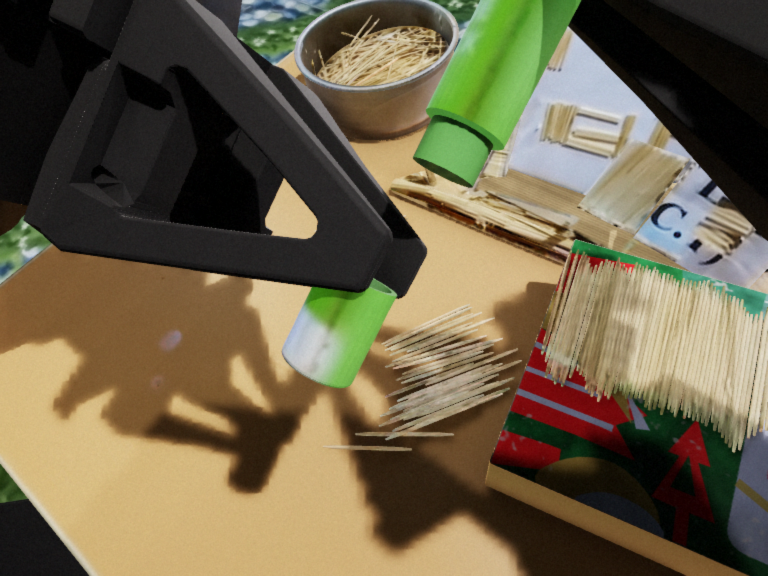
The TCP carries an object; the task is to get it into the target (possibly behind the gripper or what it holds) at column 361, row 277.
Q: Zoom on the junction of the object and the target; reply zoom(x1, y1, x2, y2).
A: zoom(200, 0, 670, 470)
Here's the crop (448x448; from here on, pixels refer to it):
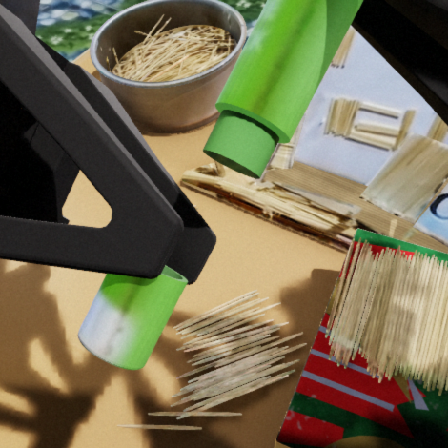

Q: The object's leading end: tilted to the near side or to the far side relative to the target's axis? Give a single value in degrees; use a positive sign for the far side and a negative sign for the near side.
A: -0.6

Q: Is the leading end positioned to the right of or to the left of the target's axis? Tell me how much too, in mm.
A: Right, 5.9 mm

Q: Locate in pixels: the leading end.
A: (231, 164)

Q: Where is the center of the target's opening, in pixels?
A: (153, 264)

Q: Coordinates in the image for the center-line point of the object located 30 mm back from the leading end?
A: (293, 42)

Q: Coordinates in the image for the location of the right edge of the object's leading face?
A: (259, 179)

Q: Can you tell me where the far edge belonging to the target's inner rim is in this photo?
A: (156, 261)

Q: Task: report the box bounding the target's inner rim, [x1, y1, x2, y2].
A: [124, 249, 182, 279]

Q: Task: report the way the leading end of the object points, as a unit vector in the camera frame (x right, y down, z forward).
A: [-0.45, 0.89, 0.12]

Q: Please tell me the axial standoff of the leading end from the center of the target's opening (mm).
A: 29.3 mm

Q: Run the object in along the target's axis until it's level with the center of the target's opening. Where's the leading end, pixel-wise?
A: (174, 277)
